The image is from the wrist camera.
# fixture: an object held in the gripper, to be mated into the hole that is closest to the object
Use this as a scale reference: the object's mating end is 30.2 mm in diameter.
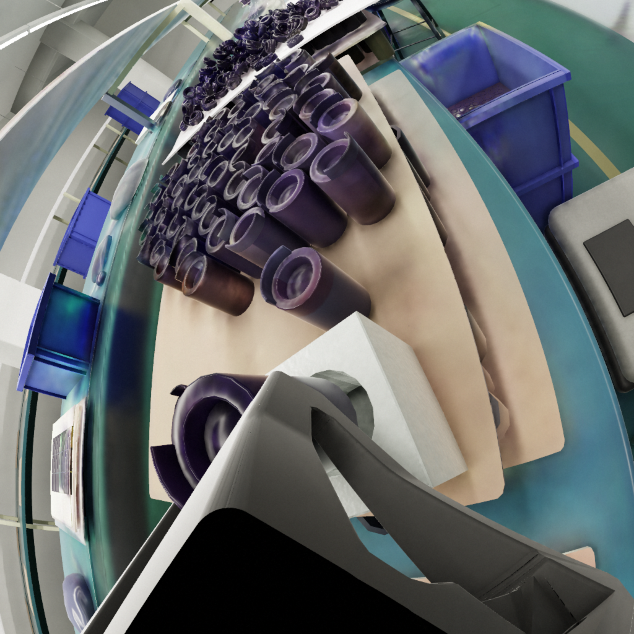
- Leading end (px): [312, 425]
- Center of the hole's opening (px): [324, 423]
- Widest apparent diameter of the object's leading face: 96 px
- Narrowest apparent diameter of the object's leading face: 85 px
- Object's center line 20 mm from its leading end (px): [277, 433]
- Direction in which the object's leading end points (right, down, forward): [0.46, 0.17, 0.87]
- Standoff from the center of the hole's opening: 3.8 mm
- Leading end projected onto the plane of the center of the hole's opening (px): [320, 425]
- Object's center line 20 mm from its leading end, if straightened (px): [267, 420]
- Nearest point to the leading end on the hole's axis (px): [317, 422]
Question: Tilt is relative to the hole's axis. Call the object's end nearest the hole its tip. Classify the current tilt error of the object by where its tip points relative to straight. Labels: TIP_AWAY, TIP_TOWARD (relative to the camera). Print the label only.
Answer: TIP_AWAY
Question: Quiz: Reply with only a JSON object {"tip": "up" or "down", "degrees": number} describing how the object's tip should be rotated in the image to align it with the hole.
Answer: {"tip": "down", "degrees": 9}
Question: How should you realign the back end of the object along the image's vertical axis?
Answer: Tilt it up
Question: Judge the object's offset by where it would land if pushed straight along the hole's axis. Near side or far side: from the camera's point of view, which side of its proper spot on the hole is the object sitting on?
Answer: Far side
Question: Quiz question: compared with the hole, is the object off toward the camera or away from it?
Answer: Away from it
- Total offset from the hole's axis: 2.0 mm
